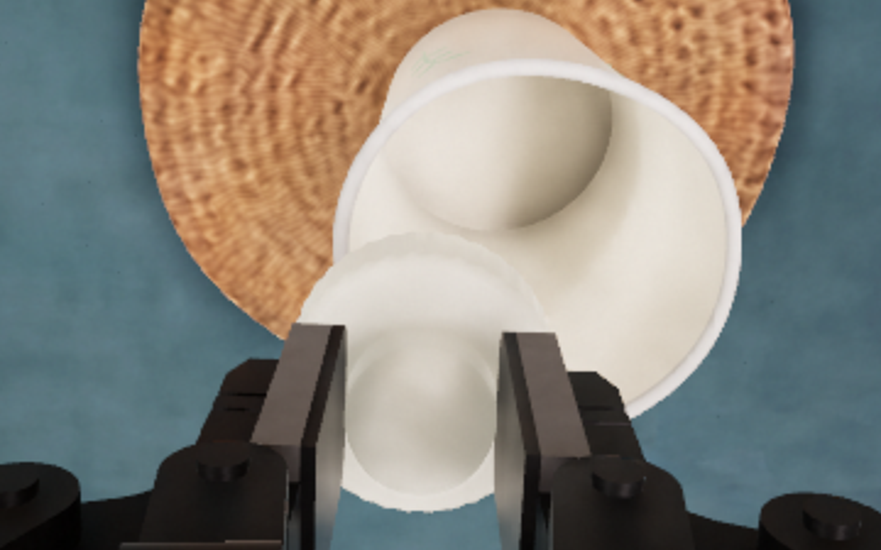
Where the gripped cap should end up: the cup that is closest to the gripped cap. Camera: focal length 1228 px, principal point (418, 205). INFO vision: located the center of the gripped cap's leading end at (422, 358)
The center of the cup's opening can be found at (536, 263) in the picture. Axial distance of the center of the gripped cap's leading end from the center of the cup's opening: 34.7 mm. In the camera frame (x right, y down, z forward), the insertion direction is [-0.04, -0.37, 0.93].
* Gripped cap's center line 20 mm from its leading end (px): (421, 403)
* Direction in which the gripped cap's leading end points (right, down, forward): [0.01, -0.18, 0.98]
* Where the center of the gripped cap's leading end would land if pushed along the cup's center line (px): (413, 262)
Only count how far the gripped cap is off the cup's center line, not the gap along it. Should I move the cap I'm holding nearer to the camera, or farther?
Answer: I should move it farther.
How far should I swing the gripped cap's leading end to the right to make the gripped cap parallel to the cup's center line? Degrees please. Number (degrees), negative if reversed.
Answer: -1
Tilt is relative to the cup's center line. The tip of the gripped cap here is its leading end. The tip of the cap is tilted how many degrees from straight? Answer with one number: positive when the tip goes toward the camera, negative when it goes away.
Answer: -12°
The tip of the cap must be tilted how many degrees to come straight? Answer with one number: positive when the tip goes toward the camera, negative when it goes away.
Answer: +12°
